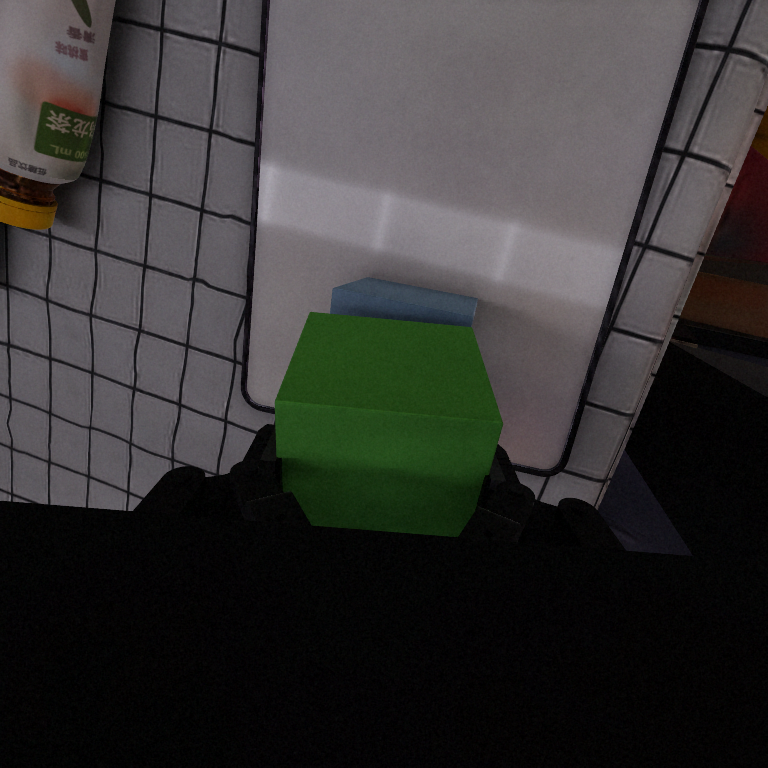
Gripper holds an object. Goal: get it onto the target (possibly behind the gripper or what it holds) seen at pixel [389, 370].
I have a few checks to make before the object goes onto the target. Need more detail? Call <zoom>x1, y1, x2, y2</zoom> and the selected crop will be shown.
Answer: <zoom>250, 240, 560, 550</zoom>
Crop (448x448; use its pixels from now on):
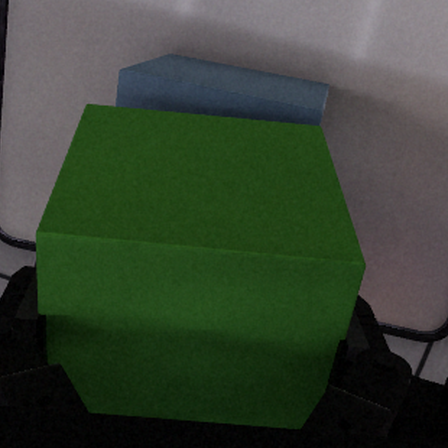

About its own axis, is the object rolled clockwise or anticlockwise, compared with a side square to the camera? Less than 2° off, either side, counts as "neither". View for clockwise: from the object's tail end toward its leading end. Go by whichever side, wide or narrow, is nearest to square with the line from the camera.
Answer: Clockwise

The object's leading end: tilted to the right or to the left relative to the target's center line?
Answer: Left

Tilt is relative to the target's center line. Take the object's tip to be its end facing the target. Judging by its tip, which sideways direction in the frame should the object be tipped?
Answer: Right

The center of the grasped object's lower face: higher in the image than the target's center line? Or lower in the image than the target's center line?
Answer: Lower

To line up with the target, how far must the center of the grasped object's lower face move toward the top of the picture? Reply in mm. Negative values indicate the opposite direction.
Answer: 4

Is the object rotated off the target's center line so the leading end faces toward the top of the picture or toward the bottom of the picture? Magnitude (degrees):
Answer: 14° up

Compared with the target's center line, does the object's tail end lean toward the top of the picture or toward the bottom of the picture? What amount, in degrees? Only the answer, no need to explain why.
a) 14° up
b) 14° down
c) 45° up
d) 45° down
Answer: b

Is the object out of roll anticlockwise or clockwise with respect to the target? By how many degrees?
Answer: 3° anticlockwise

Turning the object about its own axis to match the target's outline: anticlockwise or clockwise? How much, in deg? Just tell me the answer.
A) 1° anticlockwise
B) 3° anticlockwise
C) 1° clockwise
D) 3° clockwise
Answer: D
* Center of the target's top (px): (201, 189)
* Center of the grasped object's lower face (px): (193, 211)
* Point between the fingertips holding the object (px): (190, 291)
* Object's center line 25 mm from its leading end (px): (192, 256)
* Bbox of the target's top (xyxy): [93, 67, 326, 304]
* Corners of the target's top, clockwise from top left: (118, 67), (326, 109), (280, 304), (93, 258)
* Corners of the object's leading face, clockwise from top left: (86, 102), (322, 124), (284, 303), (84, 286)
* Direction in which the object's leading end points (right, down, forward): [0.02, -0.52, 0.85]
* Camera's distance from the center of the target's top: 23.6 cm
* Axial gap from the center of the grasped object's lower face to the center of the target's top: 15 mm
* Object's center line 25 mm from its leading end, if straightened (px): (176, 236)
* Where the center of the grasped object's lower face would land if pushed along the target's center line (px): (202, 198)
